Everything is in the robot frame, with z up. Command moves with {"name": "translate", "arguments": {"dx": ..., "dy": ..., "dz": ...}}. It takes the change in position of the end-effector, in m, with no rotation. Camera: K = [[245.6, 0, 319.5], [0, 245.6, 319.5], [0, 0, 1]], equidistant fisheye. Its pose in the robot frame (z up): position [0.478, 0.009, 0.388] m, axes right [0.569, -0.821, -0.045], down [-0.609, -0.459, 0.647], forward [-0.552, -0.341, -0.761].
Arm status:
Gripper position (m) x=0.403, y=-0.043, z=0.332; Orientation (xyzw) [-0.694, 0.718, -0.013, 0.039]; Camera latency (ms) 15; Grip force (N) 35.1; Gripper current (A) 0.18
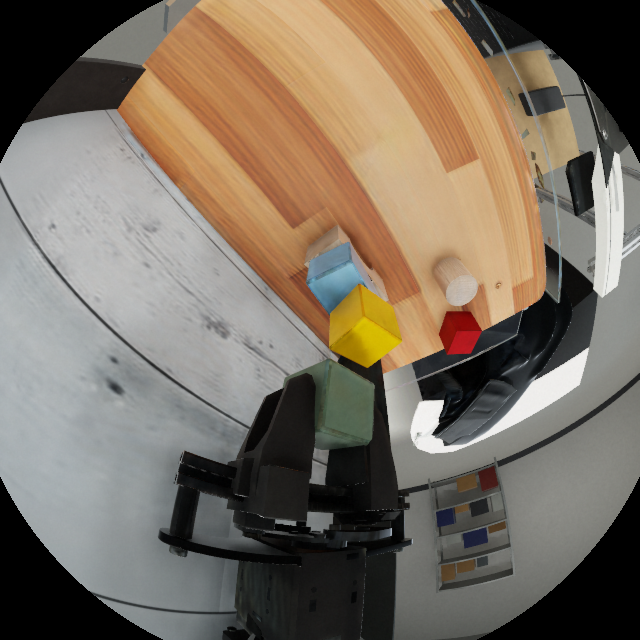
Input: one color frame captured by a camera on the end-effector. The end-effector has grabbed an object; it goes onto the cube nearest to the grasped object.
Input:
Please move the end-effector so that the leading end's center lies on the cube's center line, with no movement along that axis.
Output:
{"name": "translate", "arguments": {"dx": 0.010, "dy": -0.016, "dz": 0.000}}
